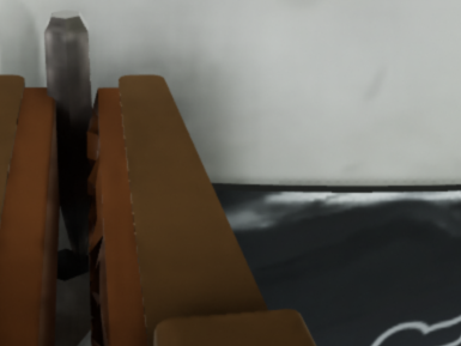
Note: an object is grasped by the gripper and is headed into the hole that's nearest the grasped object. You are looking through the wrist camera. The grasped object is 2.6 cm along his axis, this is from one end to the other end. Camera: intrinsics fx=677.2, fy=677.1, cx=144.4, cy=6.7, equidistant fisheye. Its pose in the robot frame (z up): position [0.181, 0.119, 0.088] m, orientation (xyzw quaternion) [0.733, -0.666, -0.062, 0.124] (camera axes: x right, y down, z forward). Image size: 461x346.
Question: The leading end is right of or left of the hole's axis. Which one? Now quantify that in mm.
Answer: 2 mm right
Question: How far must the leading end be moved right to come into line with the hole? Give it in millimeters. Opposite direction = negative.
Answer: -2
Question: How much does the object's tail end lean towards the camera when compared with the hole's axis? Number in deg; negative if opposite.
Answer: 0
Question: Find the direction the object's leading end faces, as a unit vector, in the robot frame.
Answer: [-0.99, -0.12, 0.00]
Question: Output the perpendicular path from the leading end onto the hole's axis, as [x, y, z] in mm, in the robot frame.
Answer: [-0.2, 1.6, 0.1]
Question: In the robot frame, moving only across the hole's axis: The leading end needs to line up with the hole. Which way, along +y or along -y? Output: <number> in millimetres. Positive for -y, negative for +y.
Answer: -2
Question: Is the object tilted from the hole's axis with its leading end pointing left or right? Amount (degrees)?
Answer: 1 deg right
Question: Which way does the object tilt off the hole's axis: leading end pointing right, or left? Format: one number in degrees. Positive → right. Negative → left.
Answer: 1
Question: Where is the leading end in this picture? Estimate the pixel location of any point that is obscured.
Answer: (80, 258)
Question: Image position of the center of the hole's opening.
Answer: (65, 264)
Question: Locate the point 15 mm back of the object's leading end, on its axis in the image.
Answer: (71, 129)
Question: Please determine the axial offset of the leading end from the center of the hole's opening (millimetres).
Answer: 1
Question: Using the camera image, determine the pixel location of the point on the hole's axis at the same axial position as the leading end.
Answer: (64, 259)
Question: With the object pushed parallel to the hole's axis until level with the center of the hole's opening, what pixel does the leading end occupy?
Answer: (80, 263)
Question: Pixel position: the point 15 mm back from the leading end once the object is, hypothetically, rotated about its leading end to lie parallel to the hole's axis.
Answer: (73, 130)
